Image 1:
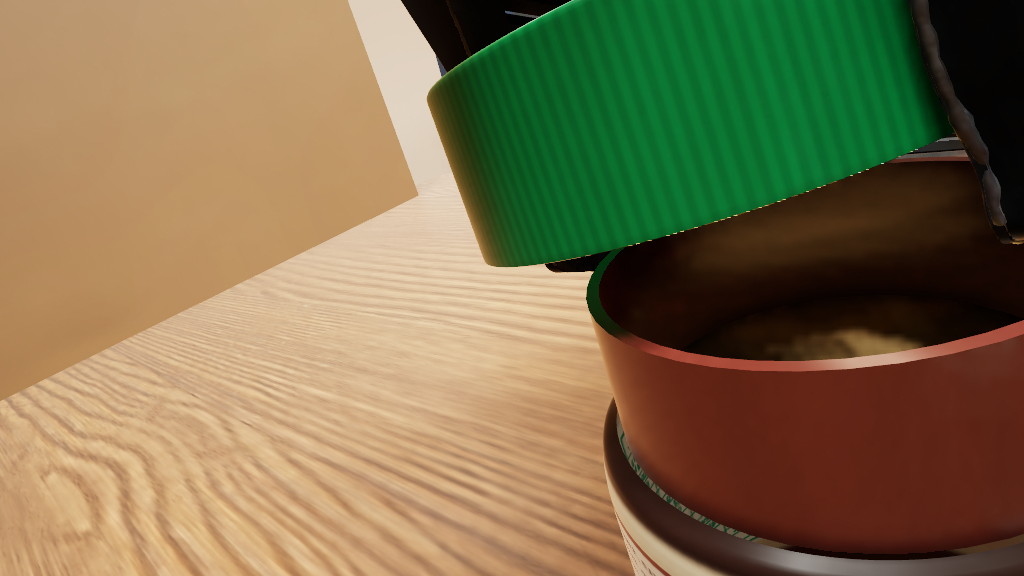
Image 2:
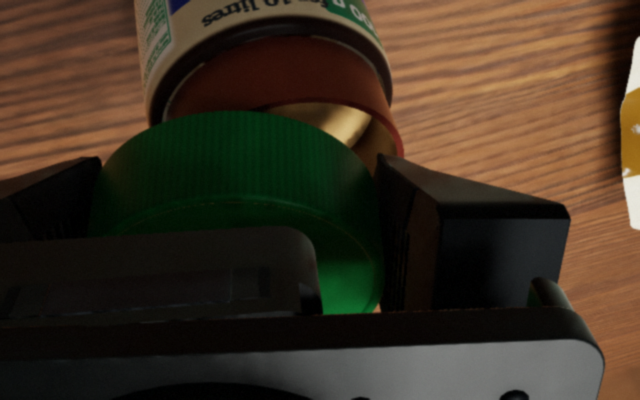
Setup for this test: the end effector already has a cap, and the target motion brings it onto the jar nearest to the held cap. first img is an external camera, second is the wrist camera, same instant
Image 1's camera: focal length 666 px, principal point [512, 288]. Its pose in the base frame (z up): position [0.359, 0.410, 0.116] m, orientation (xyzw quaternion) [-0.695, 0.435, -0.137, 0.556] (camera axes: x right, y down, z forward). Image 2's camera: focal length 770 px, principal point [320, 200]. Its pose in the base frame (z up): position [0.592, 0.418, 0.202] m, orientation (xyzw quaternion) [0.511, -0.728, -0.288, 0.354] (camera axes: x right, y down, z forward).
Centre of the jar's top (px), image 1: [822, 239]
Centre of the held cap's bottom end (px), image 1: [716, 174]
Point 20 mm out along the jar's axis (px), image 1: [798, 74]
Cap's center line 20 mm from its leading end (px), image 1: [671, 29]
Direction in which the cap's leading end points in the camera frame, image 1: [0.35, 0.92, 0.18]
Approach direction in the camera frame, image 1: [0.29, 0.89, 0.34]
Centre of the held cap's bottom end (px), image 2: [237, 212]
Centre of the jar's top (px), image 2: [291, 181]
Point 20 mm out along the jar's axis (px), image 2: [308, 245]
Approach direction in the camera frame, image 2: [-0.22, -0.78, 0.58]
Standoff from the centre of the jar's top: 8.1 mm
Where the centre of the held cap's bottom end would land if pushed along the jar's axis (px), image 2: [232, 186]
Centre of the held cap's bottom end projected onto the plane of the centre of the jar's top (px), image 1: [727, 228]
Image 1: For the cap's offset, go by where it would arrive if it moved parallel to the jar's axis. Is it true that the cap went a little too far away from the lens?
Yes
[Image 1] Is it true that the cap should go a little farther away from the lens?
No
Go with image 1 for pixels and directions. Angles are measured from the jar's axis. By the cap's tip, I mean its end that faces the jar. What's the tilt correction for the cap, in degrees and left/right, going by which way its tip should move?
6° left
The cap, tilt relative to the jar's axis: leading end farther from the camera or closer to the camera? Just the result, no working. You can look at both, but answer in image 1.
Closer
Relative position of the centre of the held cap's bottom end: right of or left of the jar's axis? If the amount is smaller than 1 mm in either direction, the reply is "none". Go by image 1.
Left
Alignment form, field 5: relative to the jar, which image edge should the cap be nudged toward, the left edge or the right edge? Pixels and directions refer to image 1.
Right edge
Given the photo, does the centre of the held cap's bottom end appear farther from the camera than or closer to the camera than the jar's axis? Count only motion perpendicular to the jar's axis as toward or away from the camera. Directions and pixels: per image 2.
Closer
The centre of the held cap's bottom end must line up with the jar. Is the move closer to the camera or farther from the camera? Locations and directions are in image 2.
Farther
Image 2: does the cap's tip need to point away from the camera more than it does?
no
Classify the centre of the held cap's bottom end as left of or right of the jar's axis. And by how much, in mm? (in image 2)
Left, 14.7 mm
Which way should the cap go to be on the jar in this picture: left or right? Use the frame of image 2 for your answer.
right
